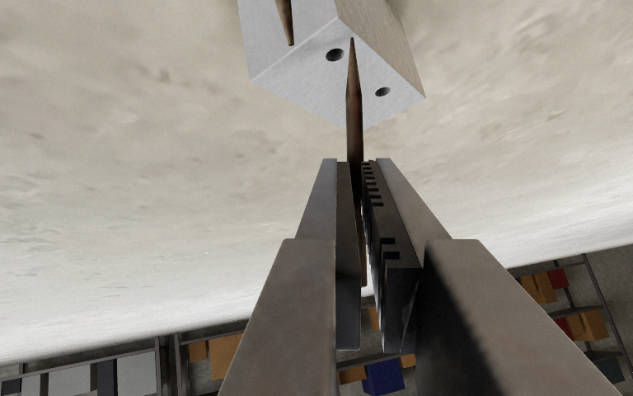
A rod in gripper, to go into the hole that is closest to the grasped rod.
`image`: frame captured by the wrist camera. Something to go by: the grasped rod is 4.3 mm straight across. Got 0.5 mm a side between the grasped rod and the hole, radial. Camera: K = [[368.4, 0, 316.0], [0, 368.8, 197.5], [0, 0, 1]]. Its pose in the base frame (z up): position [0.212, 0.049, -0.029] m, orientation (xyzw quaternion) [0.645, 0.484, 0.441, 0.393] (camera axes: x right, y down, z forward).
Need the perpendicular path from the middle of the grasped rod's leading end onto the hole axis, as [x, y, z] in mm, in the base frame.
[5.6, -5.1, 0.0]

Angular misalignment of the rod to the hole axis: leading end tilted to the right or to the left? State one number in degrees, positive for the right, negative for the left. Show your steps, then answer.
Leading end at (352,38)
50 mm back along its center line: (357,226)
If it were straight, that would be at (400,216)
The difference has a component of 45.5 px to the left
At about 4.2 px/mm, that's 45.5 / 4.2 = 10.8 mm
Its tail end leans asin(10.8 / 50) = 12° that way, so its leading end points to the right
Final answer: 12

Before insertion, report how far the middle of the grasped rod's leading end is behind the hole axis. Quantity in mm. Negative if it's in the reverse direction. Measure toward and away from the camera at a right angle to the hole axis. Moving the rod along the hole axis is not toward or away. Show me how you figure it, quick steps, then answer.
Leading end at (352,38), hole at (334,55)
Gap along the axis ≈ 0.4 mm
Pushed straight in, it lands at (351,36)
Its miss has a component of 12.2 px toward the viewer
Scale that way ≈ 2.42 px/mm
Offset = 12.2 / 2.42 = 5.0 mm
Final answer: -5.0

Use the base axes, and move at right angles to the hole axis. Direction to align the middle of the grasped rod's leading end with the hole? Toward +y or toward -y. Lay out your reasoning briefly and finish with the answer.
Move to the right ≈ -5.6 mm, along [-0.10, 1.00, 0.00]
Move away from the viewer ≈ 5.0 mm, along [1.00, 0.10, 0.00]
y: -5.6 × 1.0 + 5.0 × 0.1 = -5.1 mm
Final answer: -y

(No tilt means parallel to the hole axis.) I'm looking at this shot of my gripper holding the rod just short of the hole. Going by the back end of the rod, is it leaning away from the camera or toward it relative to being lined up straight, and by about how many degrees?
Away from the camera, 11°

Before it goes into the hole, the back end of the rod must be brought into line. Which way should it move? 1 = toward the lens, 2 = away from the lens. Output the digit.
1

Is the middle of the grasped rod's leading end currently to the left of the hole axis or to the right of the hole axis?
right

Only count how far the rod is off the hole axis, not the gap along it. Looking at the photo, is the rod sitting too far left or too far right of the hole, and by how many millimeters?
Too far right, 5.6 mm

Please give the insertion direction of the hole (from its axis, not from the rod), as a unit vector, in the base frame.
[0.00, 0.00, -1.00]

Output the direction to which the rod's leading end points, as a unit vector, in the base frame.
[-0.21, 0.20, -0.96]
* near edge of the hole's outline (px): (333,48)
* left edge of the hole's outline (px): (325,58)
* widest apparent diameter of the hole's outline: 19 px
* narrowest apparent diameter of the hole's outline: 12 px
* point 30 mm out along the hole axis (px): (358,150)
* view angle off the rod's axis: 62°
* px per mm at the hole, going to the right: 3.6
